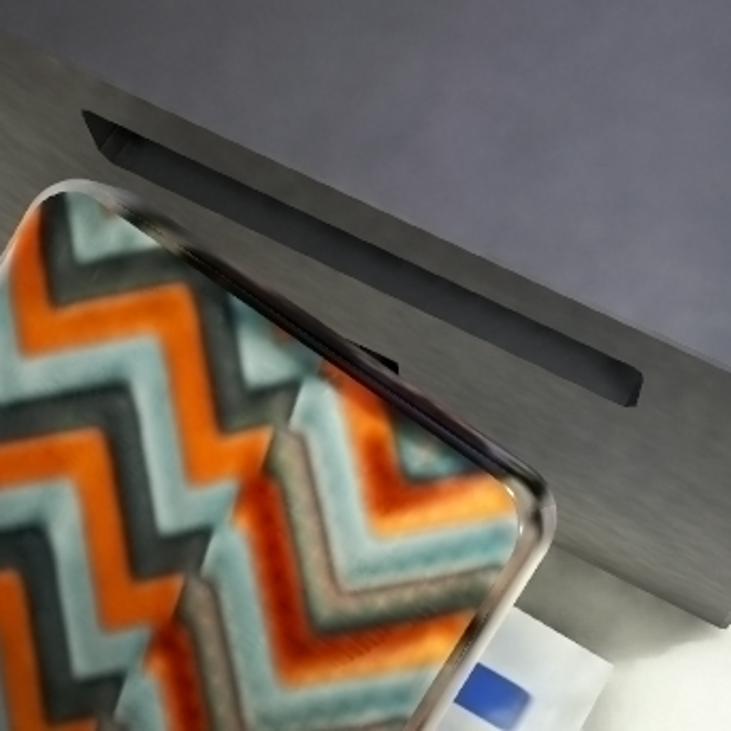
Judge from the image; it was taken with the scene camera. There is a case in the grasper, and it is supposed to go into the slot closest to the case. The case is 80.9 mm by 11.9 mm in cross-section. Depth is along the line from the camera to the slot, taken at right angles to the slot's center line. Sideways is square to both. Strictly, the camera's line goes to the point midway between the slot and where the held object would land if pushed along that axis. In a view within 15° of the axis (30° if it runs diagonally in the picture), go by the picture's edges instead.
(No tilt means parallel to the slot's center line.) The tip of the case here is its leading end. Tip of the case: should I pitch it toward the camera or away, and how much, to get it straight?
Away, 29°
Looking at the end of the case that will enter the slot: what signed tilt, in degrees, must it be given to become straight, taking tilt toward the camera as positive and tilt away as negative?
-29°
